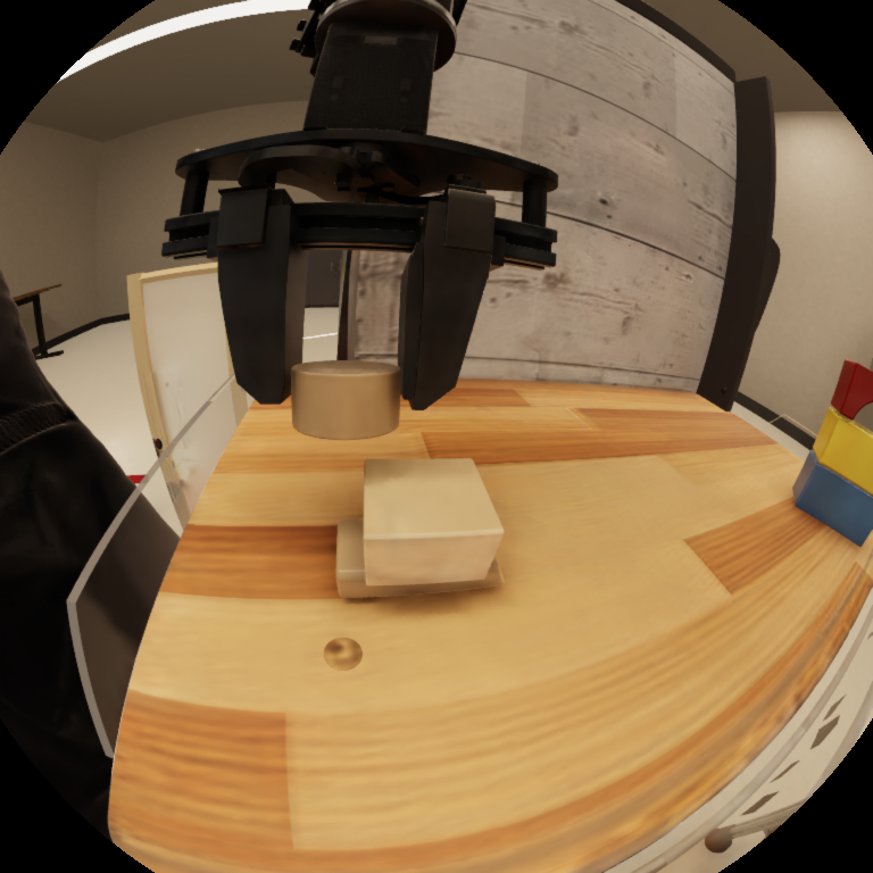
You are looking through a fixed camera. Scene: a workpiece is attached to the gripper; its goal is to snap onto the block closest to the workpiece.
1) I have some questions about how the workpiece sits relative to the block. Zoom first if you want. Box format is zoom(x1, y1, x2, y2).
zoom(130, 180, 550, 600)
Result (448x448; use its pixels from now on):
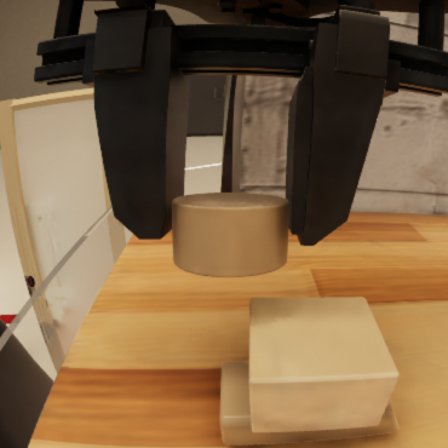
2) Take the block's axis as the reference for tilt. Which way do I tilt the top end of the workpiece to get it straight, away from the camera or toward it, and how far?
Toward the camera, 10 degrees
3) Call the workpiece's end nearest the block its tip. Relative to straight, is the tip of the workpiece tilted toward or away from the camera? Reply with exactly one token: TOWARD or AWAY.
TOWARD
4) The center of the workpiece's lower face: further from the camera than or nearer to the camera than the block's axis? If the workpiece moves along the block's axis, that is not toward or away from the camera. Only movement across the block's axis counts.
Further
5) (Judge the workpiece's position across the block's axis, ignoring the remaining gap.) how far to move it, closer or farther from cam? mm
closer, 15.0 mm
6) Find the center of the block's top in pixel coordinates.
[316, 331]
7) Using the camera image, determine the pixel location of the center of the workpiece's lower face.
[230, 259]
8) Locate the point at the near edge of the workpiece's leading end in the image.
[222, 278]
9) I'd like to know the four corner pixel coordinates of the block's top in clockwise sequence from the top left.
[249, 295], [365, 295], [401, 374], [247, 381]
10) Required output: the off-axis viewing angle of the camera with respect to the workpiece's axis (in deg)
74 degrees
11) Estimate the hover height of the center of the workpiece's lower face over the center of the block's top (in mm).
9.3 mm
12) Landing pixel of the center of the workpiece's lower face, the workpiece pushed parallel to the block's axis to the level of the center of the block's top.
[231, 293]
